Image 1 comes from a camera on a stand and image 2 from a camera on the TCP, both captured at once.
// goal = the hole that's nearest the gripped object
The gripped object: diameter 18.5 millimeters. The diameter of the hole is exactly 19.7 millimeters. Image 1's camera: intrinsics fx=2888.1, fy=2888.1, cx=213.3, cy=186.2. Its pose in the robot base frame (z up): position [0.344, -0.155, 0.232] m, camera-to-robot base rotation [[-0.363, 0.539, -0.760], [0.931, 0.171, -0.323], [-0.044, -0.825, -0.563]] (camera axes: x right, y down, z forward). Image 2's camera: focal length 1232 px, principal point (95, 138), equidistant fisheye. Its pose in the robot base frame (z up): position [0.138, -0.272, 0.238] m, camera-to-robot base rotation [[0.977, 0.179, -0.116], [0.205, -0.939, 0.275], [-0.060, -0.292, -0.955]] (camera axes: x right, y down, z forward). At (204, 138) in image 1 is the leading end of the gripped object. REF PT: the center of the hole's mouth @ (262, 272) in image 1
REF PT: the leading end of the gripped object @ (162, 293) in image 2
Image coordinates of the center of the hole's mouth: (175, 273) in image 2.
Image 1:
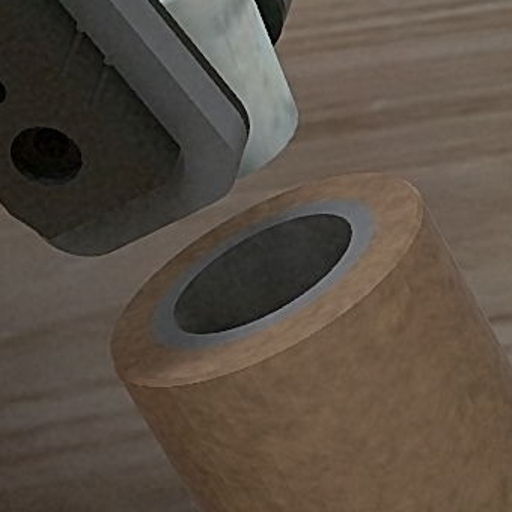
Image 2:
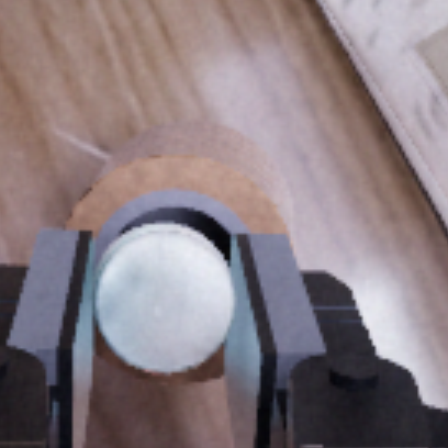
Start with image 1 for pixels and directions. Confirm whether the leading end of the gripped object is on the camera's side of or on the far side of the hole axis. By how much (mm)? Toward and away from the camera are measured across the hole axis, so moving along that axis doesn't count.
camera's side, 0.3 mm

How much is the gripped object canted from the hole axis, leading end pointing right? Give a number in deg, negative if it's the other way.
-9

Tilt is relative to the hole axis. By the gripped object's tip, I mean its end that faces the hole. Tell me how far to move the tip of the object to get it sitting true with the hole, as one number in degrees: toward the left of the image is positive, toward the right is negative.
-9°

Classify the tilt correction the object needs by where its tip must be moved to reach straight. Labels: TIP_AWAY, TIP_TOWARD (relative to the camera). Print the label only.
TIP_TOWARD

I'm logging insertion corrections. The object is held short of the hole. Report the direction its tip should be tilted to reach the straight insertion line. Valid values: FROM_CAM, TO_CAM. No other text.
TO_CAM
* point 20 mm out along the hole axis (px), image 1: (166, 104)
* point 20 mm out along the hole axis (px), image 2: (161, 316)
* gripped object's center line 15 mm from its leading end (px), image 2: (164, 301)
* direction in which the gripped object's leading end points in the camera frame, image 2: [0.04, 0.07, 1.00]
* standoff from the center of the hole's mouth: 15.3 mm
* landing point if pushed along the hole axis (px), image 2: (172, 262)
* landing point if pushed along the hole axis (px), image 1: (277, 265)
